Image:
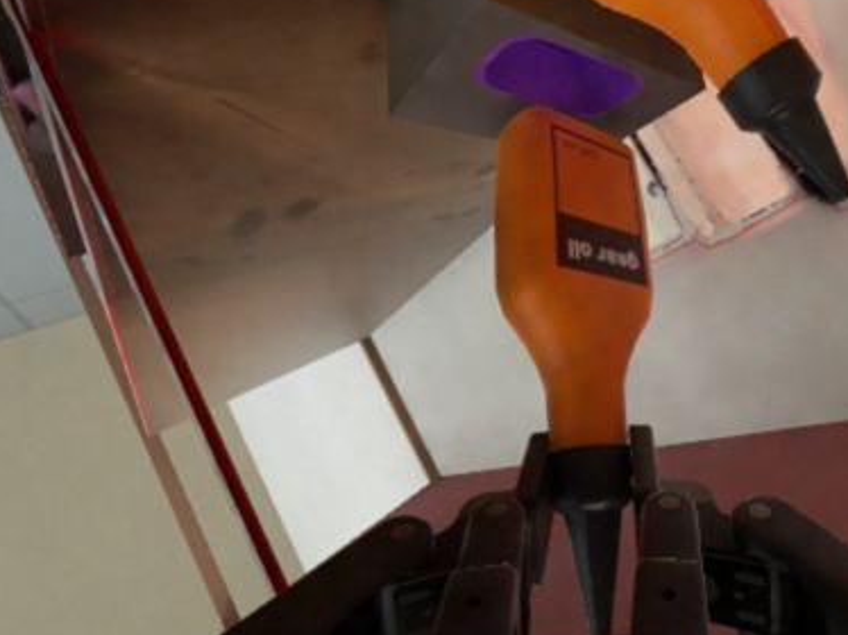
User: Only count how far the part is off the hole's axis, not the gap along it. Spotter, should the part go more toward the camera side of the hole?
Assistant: Yes

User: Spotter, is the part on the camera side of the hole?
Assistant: No

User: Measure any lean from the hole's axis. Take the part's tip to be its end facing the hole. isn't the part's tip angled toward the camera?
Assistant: no

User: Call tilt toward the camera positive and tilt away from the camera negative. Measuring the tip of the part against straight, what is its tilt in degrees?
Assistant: -13.4°

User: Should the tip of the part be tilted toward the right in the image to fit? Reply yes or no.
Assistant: no

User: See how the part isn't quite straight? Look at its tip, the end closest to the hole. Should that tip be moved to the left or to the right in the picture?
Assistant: Left

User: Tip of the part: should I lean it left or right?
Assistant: Left.
